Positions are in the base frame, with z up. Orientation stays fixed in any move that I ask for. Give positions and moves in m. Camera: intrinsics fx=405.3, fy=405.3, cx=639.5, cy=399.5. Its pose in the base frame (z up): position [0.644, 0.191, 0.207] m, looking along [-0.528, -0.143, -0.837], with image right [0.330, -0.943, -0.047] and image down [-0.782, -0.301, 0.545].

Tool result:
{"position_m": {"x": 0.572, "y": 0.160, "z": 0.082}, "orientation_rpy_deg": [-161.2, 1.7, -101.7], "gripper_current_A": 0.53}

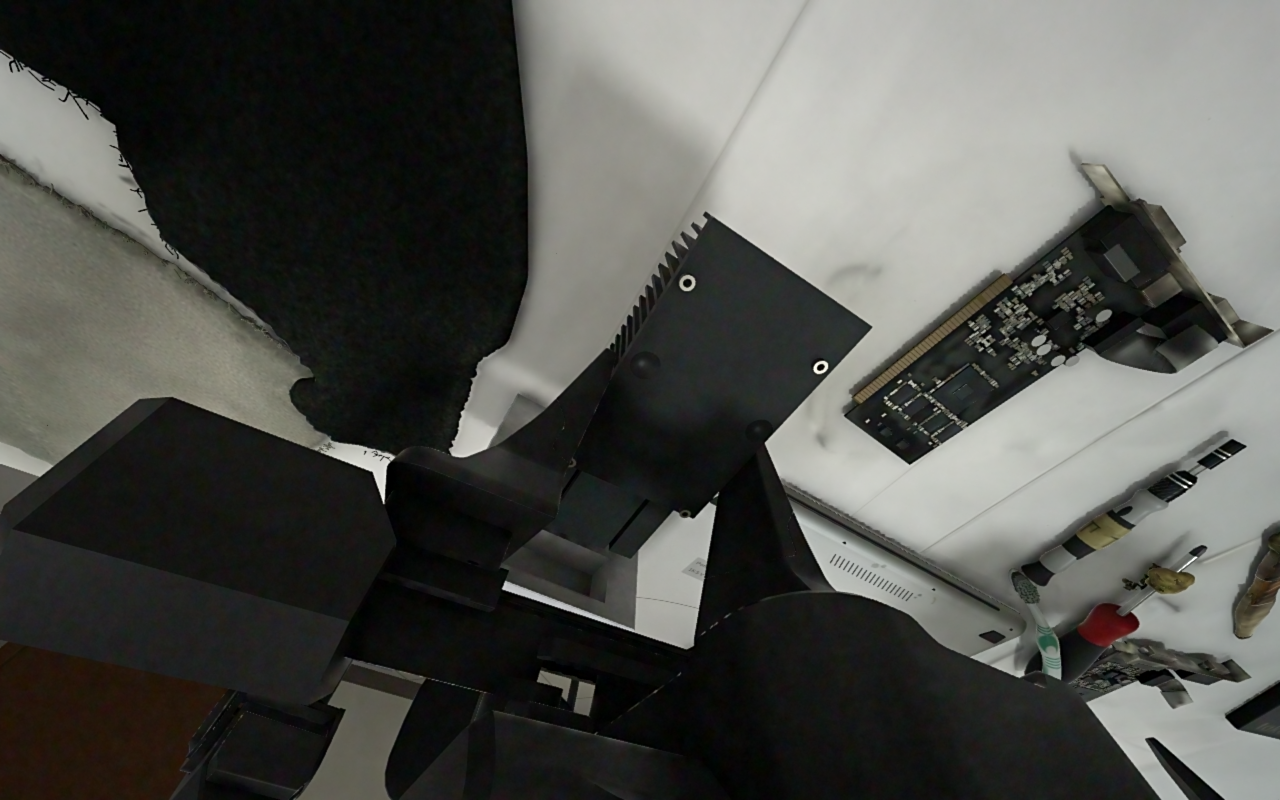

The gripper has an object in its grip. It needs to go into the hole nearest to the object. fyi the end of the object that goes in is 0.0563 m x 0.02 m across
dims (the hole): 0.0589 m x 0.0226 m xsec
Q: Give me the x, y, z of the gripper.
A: {"x": 0.572, "y": 0.160, "z": 0.082}
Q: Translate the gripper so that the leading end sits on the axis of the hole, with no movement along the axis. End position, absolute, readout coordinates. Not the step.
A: {"x": 0.573, "y": 0.165, "z": 0.097}
